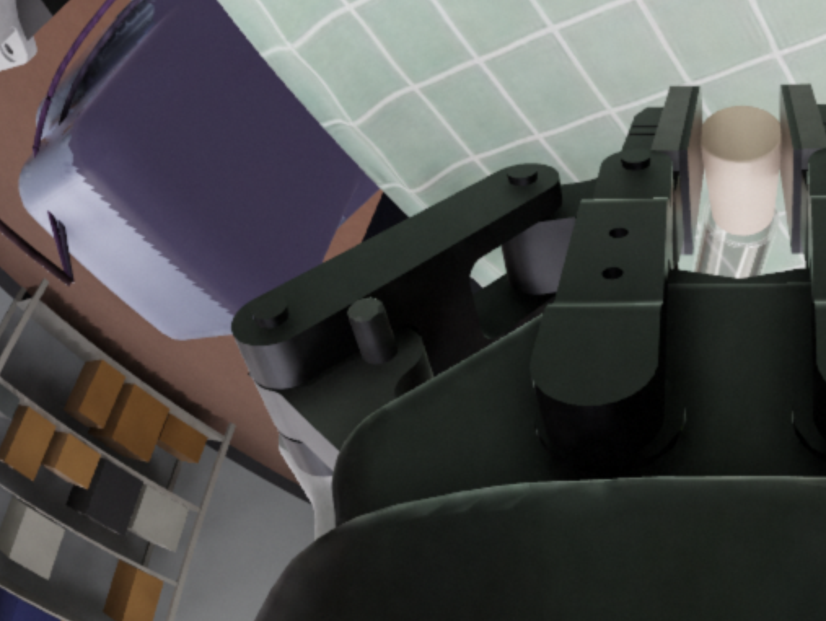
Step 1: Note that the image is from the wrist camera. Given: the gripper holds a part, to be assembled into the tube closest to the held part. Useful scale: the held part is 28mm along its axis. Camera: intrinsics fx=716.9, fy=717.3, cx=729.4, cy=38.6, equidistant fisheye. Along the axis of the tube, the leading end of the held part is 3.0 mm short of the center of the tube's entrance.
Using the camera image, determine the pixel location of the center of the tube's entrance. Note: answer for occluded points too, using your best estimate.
x=741, y=214

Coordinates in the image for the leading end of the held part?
x=743, y=212

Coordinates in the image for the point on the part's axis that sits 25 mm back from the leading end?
x=741, y=141

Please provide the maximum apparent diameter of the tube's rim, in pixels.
67 px

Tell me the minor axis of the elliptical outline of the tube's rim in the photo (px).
51 px

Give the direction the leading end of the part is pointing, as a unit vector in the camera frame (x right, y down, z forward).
[0.03, 0.81, 0.59]

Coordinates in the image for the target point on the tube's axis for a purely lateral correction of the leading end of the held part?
x=743, y=207

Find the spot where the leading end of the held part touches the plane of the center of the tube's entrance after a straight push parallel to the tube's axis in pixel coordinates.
x=741, y=219

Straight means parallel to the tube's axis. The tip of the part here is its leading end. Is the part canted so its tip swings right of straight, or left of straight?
Right

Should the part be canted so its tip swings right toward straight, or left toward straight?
Left
